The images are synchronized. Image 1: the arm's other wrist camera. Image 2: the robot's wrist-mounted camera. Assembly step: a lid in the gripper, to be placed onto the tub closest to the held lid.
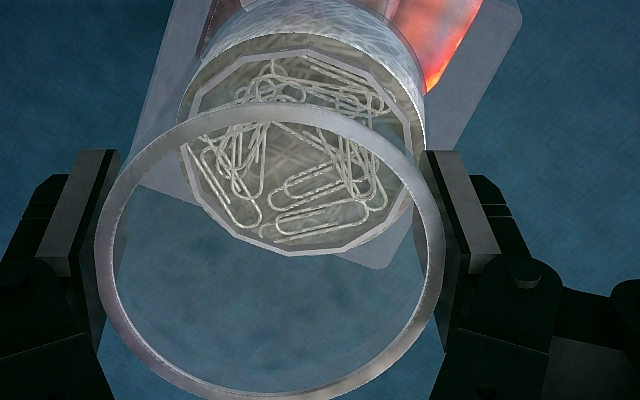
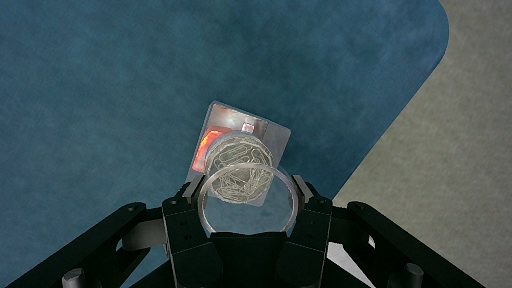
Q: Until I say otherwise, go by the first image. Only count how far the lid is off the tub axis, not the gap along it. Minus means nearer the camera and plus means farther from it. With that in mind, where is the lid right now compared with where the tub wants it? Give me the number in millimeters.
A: -2.7 mm
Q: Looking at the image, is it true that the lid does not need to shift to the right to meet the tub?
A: No
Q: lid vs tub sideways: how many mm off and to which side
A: 0.9 mm, left
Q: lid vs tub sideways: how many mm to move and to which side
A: 0.9 mm, right
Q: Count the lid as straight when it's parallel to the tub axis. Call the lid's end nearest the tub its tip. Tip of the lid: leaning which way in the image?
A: Left
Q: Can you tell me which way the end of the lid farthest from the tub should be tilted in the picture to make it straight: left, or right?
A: Left
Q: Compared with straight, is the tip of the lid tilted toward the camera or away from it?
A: The tip is tilted 8° away from the camera.
